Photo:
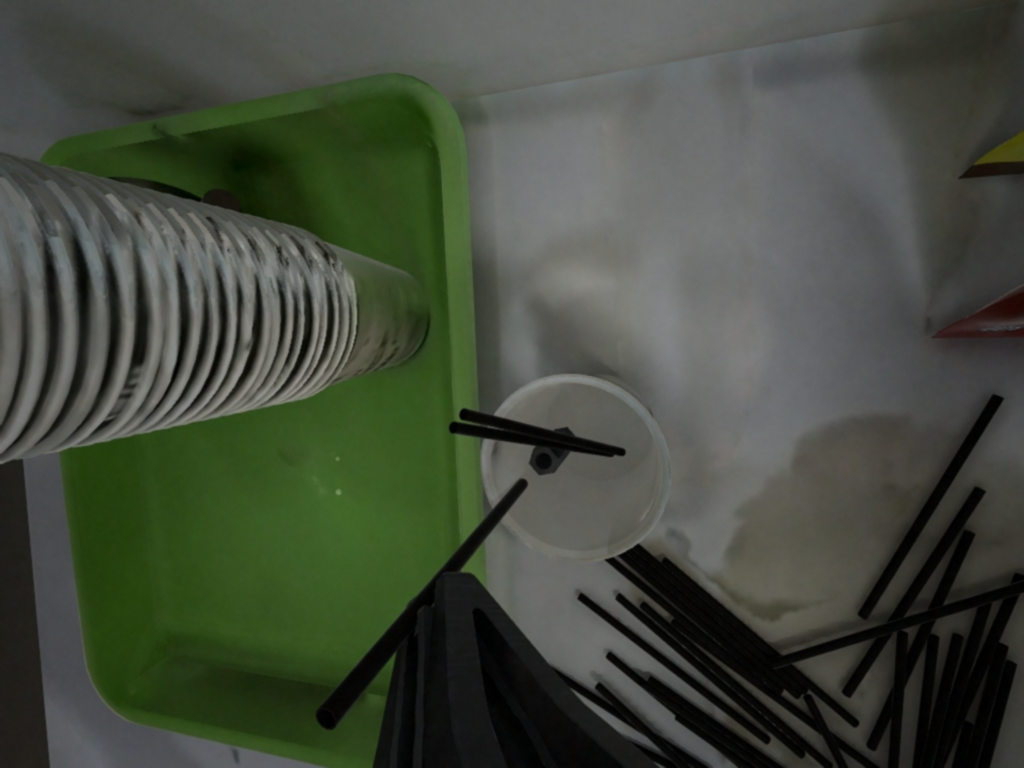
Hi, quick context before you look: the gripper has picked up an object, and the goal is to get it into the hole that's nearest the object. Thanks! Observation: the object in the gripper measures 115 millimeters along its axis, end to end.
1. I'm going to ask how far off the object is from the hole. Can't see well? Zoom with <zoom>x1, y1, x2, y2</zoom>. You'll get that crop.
<zoom>480, 420, 580, 520</zoom>
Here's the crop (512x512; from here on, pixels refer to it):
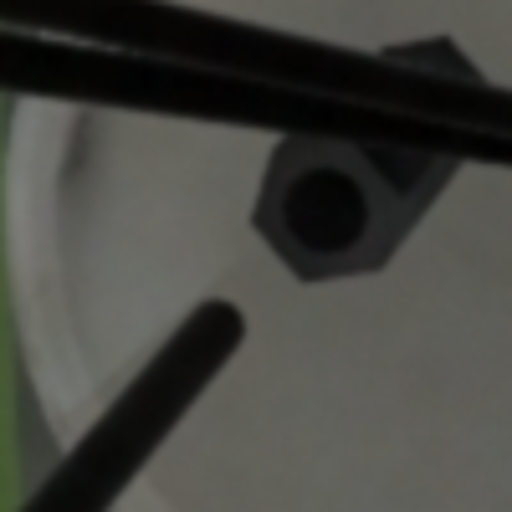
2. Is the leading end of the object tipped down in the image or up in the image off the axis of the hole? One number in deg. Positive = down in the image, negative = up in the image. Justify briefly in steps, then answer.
Leading end at (217, 325)
20 mm back along its center line: (130, 430)
If it were straight, that would be at (138, 412)
The difference has a component of 19.0 px down in the image
At about 14.68 px/mm, that's 19.0 / 14.68 = 1.3 mm
Its rear end leans asin(1.3 / 20) = 4° that way, so its leading end points up in the image
Answer: -4
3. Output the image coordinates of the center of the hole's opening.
(325, 210)
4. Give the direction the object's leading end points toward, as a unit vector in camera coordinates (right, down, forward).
[0.31, -0.17, 0.94]
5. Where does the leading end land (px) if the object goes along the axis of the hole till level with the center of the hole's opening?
(324, 209)
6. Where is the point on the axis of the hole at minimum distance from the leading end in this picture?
(218, 327)
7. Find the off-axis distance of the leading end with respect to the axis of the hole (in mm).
0.1
